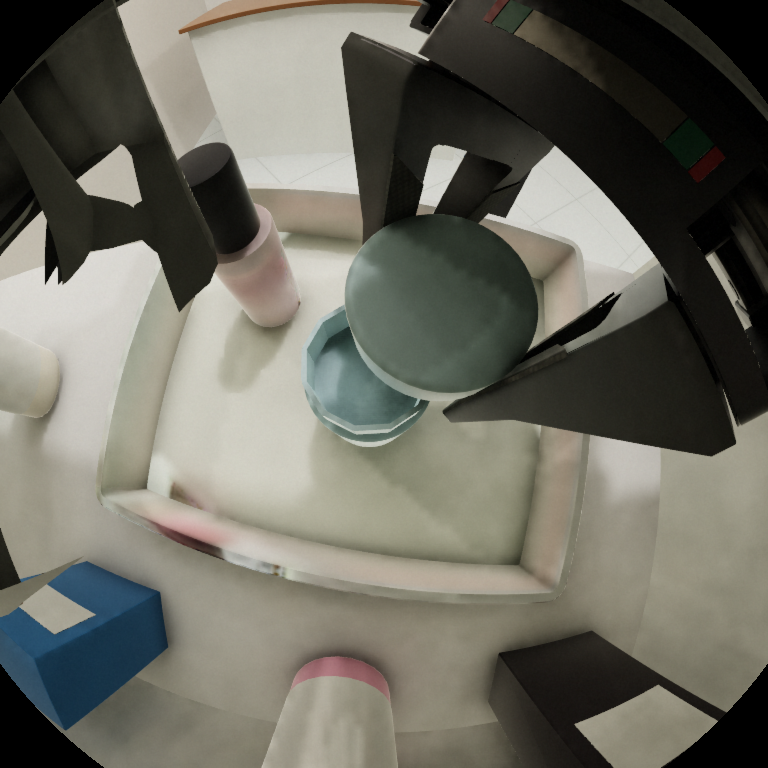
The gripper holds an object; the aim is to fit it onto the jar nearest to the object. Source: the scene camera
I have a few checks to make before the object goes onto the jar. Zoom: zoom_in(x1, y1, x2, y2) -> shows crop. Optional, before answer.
zoom_in(170, 90, 600, 520)
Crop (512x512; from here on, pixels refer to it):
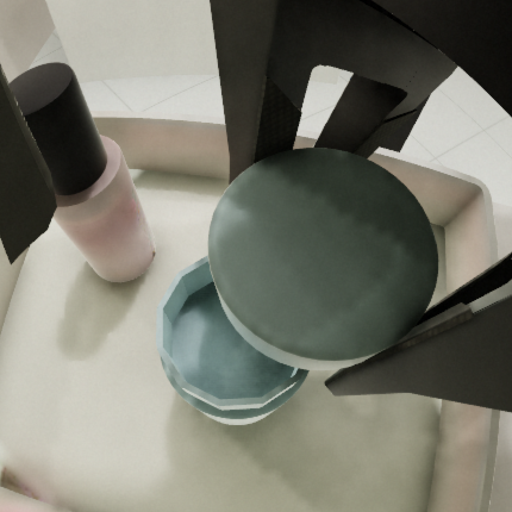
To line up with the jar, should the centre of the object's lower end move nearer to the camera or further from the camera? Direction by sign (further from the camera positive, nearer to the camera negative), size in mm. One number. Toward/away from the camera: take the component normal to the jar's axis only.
-13
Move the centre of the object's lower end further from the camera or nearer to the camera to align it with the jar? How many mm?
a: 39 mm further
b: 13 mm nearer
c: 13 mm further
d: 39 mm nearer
b
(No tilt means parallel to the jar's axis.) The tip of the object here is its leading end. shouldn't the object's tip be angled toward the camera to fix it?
yes
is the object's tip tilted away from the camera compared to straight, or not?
yes
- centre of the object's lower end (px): x=316, y=271
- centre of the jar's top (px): x=236, y=323
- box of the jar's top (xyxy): [156, 250, 317, 406]
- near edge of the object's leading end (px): x=292, y=368
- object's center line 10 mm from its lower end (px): x=324, y=252
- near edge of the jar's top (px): x=213, y=403
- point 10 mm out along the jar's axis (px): x=236, y=309
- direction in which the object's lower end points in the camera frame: [0.01, 0.17, 0.99]
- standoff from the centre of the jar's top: 8 mm
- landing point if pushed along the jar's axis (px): x=310, y=285
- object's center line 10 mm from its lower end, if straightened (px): x=326, y=249
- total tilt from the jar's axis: 4°
